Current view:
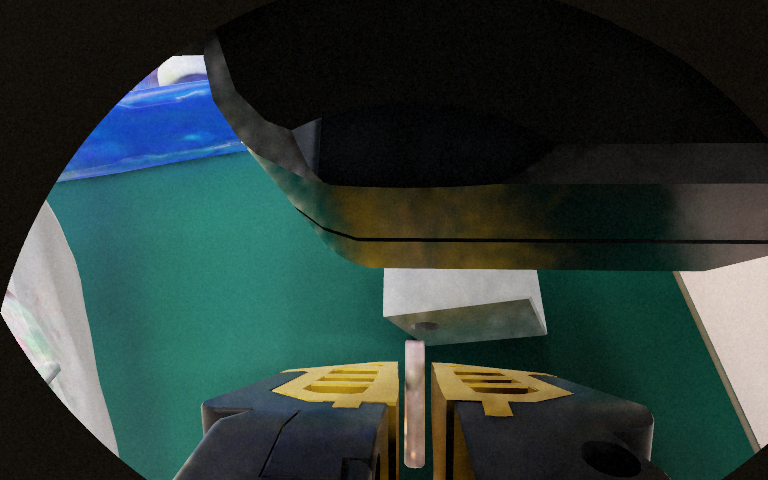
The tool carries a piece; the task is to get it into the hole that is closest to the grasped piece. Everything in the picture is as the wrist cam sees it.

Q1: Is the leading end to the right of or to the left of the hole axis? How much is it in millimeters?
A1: 3.3 mm left

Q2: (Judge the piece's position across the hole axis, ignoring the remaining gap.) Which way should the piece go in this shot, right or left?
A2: It should go right.

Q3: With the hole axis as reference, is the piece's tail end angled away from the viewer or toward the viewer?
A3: Away

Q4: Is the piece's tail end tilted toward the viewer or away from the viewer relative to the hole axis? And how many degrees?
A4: 15° away

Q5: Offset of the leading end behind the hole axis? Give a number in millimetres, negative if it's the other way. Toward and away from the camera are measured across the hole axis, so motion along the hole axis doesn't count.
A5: +2.4

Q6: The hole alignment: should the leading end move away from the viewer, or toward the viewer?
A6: Toward
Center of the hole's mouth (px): x=425, y=326
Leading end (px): x=414, y=340
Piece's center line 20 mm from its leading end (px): x=414, y=414
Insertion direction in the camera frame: [0.02, -0.88, 0.48]
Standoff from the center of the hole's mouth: 3.4 mm
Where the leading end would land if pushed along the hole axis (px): x=414, y=328
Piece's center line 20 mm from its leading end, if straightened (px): x=415, y=414
